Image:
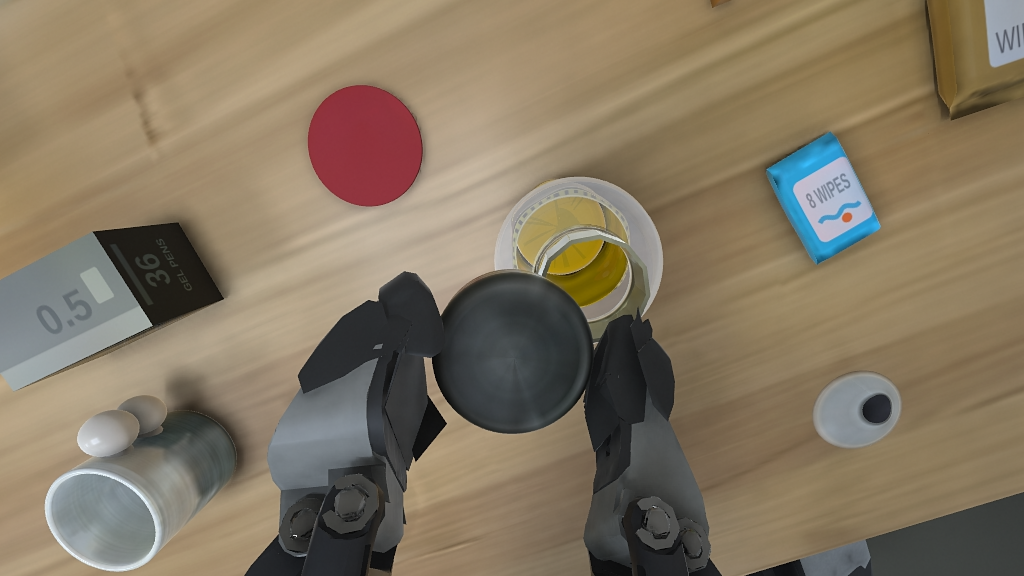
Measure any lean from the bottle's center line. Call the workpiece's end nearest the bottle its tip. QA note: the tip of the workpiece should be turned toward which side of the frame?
Right

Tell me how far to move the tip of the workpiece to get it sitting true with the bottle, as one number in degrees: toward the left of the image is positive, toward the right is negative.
-7°

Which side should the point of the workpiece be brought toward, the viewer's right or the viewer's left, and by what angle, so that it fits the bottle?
The viewer's right, 7°

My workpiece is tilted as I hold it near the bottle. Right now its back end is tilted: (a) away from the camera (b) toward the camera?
b

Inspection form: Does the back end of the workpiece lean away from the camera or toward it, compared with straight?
The back end leans 7° toward the camera.

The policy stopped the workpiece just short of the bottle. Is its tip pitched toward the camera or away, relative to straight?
Its tip is pitched away from the camera.

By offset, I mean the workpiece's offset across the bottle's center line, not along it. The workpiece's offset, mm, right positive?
-26.9 mm

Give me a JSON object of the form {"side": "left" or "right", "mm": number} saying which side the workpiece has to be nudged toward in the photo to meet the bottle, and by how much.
{"side": "right", "mm": 26.9}

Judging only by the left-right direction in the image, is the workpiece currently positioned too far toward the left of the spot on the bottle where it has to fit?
Yes

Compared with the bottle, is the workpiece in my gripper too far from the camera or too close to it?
It's too far from the camera.

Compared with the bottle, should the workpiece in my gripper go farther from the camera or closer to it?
It should go closer to the camera.
